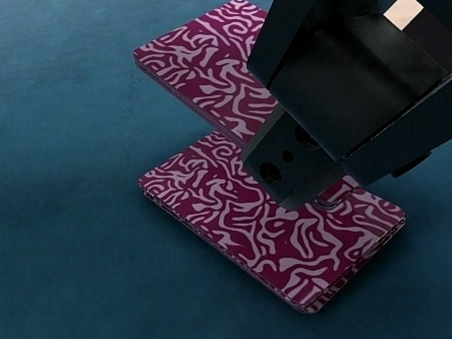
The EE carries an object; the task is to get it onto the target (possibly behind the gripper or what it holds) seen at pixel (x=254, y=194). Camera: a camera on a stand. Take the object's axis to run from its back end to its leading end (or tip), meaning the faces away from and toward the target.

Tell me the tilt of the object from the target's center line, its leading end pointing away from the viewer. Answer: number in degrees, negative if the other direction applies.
8
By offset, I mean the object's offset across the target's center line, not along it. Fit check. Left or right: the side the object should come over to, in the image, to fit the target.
Left
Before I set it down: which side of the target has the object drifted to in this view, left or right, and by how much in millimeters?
Right, 1.7 millimeters
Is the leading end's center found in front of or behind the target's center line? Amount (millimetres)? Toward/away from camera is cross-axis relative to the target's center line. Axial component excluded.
Behind, 13.5 mm
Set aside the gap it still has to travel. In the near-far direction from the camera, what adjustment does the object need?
Move it nearer the camera.
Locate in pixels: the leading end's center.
(272, 90)
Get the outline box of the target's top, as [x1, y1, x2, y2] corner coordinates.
[133, 122, 410, 310]
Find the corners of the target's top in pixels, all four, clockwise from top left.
(133, 180), (225, 122), (410, 212), (302, 310)
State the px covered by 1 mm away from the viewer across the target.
1.7
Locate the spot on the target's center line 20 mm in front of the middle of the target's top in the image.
(259, 153)
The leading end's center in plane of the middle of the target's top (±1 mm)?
No
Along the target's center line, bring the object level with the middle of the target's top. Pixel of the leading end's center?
(261, 172)
